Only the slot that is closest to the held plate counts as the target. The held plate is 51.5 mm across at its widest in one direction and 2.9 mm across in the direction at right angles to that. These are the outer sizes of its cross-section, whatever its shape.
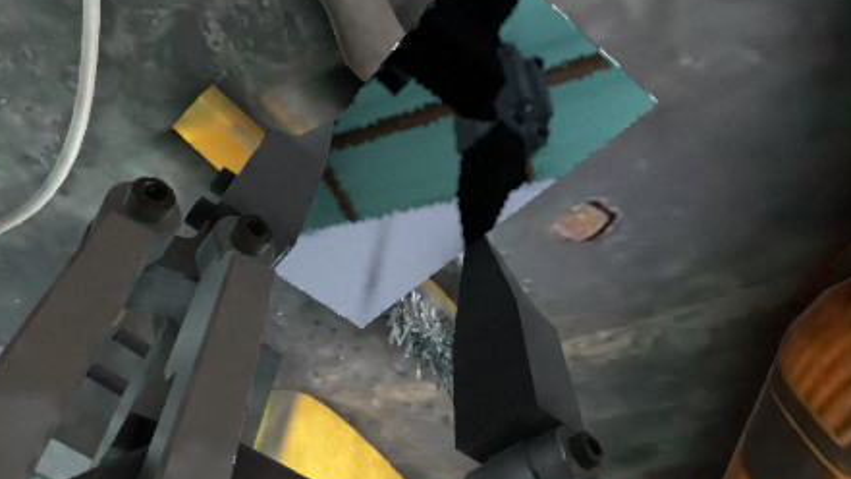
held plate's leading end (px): (301, 286)
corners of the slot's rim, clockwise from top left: (95, 361), (200, 425), (193, 440), (84, 375)
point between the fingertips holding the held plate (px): (403, 184)
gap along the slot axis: 109.8 mm
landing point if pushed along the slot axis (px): (148, 407)
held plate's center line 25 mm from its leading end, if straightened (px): (351, 247)

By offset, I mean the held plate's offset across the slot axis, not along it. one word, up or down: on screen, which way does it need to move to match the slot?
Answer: up

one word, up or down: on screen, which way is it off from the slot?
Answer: down

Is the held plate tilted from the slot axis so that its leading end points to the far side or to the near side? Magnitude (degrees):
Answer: far side, 7°
